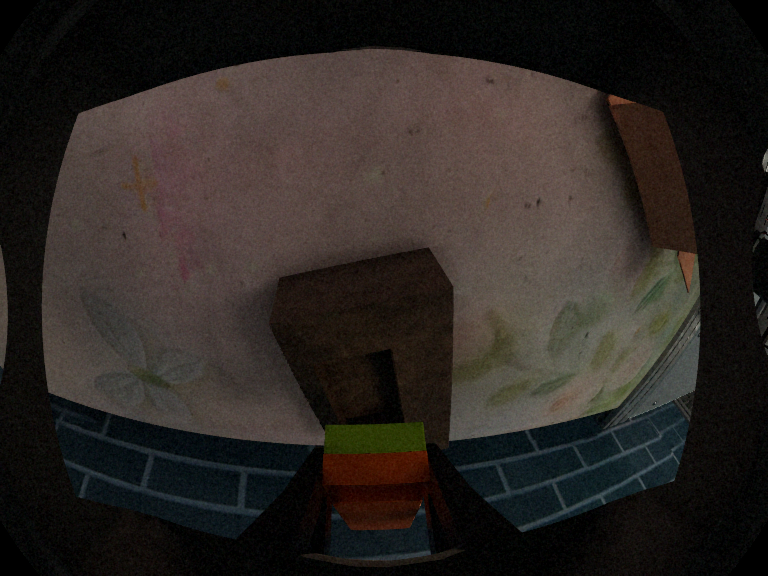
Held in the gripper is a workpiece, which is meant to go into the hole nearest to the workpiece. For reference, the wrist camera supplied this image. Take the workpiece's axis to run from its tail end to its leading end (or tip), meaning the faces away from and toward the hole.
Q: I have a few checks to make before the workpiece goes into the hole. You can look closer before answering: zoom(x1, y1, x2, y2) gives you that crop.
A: zoom(220, 250, 480, 510)
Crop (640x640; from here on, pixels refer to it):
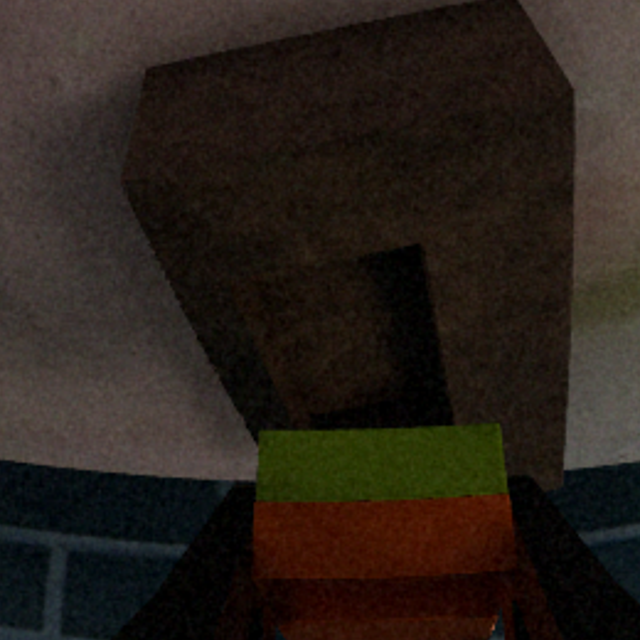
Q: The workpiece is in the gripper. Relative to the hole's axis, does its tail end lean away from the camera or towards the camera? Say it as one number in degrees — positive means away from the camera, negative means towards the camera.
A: +4
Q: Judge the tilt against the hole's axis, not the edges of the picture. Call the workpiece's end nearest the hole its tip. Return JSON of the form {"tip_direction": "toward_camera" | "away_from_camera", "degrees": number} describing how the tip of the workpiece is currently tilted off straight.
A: {"tip_direction": "toward_camera", "degrees": 4}
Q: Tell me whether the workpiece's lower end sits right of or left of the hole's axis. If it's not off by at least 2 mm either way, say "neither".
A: neither
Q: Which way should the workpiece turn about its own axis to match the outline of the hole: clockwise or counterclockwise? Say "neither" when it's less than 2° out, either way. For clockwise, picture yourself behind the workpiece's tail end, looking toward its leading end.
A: counterclockwise
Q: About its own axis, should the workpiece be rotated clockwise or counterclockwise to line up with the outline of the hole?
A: counterclockwise
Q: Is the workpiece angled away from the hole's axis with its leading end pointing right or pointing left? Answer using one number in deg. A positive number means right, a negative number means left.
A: +7
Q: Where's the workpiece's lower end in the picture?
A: (385, 515)
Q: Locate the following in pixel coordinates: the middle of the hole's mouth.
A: (360, 376)
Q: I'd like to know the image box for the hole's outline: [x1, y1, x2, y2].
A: [226, 242, 457, 468]
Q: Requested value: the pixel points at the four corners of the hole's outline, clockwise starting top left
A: (226, 280), (423, 242), (457, 441), (315, 468)
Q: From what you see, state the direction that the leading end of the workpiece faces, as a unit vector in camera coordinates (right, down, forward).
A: [-0.04, -0.60, 0.80]
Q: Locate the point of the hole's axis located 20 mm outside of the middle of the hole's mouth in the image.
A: (374, 469)
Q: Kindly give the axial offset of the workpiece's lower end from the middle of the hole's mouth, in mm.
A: 29.7
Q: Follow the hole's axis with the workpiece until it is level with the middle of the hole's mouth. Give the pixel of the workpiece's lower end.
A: (362, 371)
